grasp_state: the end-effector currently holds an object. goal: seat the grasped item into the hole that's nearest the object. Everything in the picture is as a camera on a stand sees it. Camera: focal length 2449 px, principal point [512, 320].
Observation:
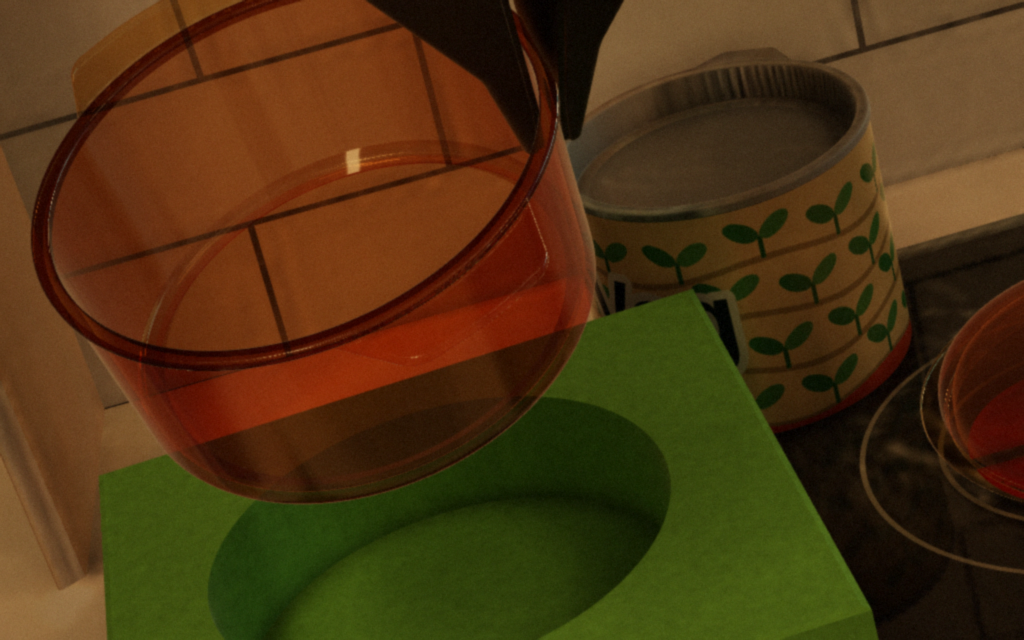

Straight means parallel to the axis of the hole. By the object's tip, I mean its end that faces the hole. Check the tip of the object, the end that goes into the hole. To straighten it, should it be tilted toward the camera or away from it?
Toward the camera

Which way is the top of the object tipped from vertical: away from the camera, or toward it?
toward

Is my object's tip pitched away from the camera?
Yes.

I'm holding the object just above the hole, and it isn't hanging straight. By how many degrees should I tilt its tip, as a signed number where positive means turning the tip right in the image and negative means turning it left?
-5°
